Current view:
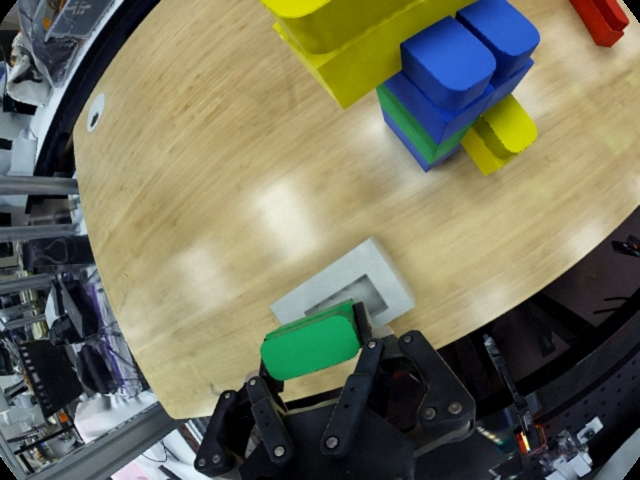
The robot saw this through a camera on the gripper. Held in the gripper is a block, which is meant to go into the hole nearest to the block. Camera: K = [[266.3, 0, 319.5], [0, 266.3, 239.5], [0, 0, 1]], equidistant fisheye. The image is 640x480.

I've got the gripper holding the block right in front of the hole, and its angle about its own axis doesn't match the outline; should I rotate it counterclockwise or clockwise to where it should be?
Rotate it 10° counterclockwise.
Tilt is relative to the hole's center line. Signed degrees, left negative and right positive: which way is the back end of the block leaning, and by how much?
+8°
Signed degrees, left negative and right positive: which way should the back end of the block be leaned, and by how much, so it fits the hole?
-8°
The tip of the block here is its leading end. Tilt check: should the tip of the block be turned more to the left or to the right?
right
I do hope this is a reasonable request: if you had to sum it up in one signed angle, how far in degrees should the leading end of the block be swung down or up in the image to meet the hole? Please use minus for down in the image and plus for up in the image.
+12°
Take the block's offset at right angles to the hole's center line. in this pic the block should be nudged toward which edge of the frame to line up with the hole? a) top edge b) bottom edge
a
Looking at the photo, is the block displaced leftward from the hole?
Yes
